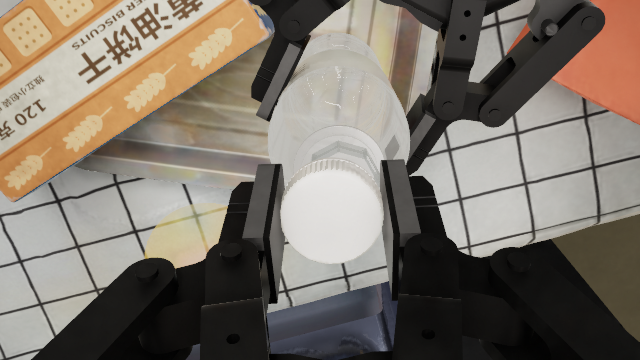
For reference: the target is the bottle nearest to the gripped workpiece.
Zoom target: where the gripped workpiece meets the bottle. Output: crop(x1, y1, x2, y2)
crop(260, 110, 450, 300)
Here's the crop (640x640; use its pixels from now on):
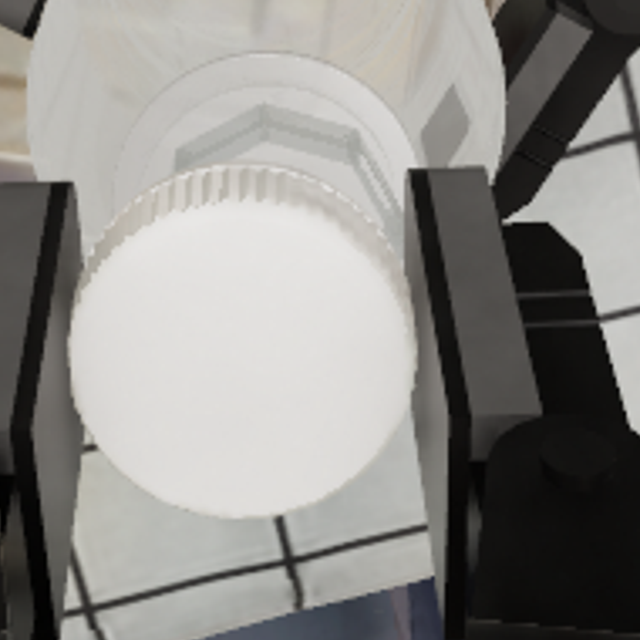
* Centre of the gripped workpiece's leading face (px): [242, 314]
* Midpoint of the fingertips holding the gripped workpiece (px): [242, 303]
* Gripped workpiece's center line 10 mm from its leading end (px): [241, 359]
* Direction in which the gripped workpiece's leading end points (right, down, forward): [0.03, -0.34, 0.94]
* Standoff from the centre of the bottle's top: 10.3 mm
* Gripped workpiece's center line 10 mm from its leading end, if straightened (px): [242, 357]
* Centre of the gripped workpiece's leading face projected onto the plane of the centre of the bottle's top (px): [243, 274]

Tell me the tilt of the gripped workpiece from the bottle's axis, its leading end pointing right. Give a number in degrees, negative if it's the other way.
0

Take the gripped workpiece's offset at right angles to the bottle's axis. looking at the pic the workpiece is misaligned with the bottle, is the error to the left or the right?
to the left

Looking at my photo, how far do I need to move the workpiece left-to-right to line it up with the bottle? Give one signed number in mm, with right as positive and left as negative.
+3.3 mm

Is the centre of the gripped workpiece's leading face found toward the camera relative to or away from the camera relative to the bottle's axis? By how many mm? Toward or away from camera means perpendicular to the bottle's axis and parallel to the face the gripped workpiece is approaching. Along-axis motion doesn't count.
Away, 2.3 mm
